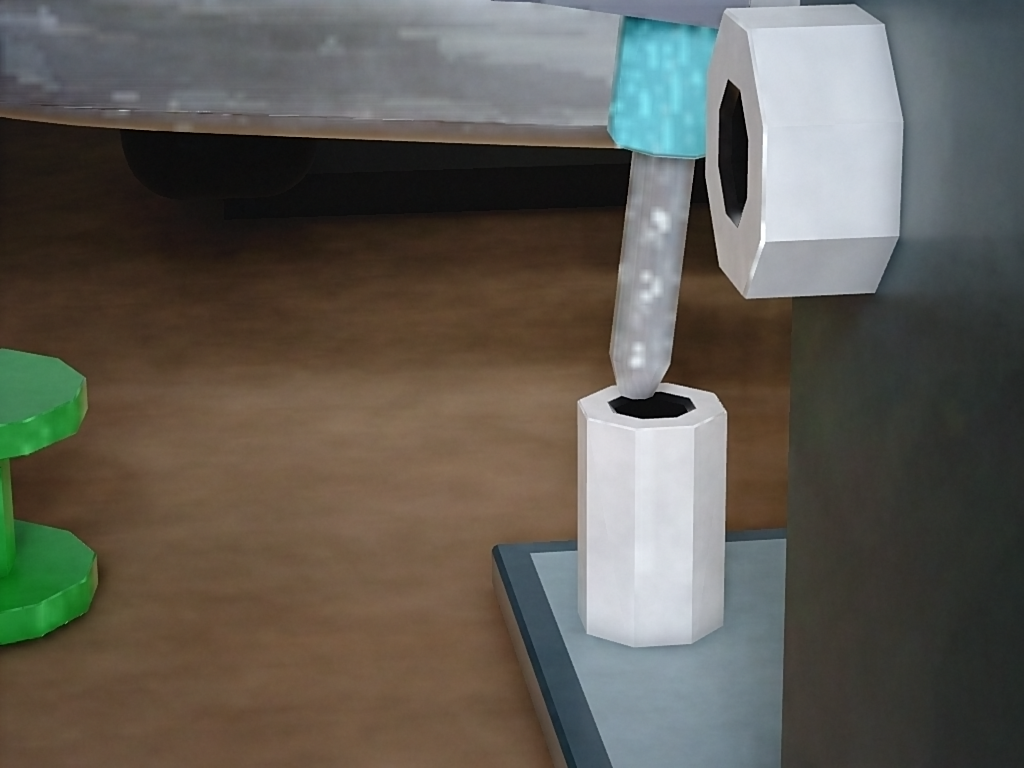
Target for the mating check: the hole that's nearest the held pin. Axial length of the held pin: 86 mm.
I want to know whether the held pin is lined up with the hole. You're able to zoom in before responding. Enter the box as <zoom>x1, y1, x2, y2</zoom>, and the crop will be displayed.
<zoom>450, 170, 740, 460</zoom>
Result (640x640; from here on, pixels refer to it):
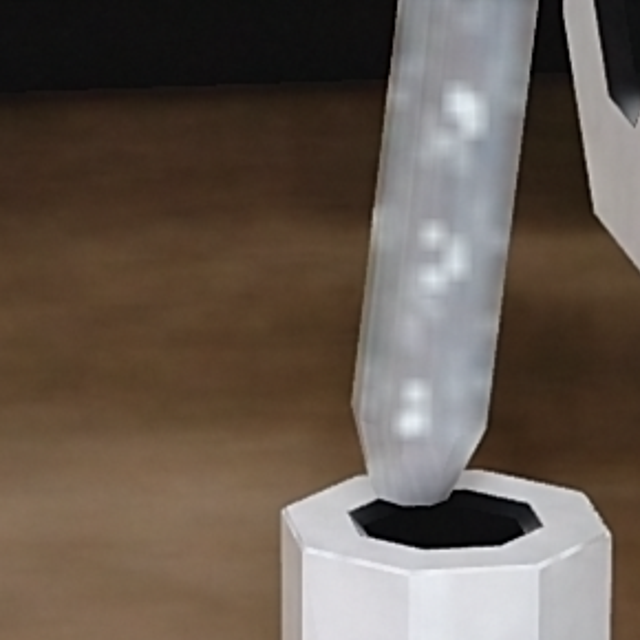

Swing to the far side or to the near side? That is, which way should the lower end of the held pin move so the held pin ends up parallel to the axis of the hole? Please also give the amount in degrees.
0°
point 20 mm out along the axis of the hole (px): (447, 246)
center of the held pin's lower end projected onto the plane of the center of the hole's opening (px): (408, 518)
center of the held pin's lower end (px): (408, 496)
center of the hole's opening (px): (445, 519)
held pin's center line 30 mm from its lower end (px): (457, 86)
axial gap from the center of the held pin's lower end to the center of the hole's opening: 1.7 mm

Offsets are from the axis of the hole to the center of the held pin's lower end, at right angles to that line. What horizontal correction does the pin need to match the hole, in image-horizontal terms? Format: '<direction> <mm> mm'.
right 2.6 mm

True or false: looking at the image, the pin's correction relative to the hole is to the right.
True
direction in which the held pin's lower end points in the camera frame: [-0.10, 0.94, 0.31]

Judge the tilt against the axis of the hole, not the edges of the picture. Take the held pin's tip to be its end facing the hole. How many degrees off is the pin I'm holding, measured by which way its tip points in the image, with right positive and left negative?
-6°
